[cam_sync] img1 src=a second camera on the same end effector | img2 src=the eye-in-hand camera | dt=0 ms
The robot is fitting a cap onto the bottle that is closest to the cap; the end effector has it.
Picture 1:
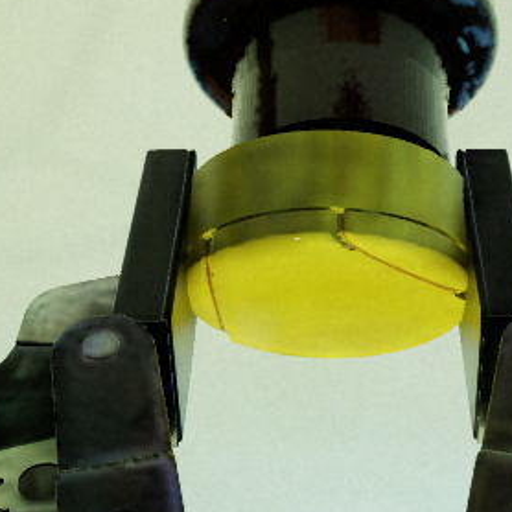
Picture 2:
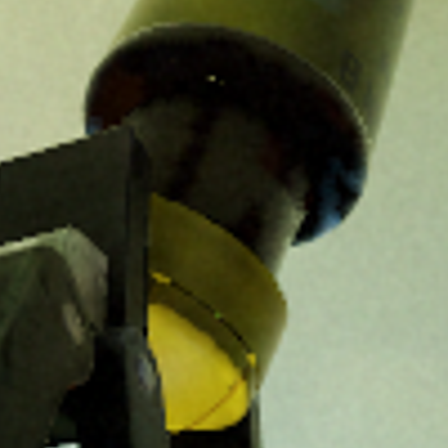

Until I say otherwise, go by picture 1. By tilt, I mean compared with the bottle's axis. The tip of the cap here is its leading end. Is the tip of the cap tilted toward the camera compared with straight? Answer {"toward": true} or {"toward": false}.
{"toward": true}

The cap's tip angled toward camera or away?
toward

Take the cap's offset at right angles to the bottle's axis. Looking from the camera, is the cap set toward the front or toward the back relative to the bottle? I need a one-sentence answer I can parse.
It is set toward the front.

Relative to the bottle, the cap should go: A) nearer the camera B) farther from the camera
B

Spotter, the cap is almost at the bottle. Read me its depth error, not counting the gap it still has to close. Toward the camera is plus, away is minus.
+1.1 mm

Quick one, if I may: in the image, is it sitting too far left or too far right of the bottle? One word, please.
left

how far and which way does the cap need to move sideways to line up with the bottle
1.7 mm right
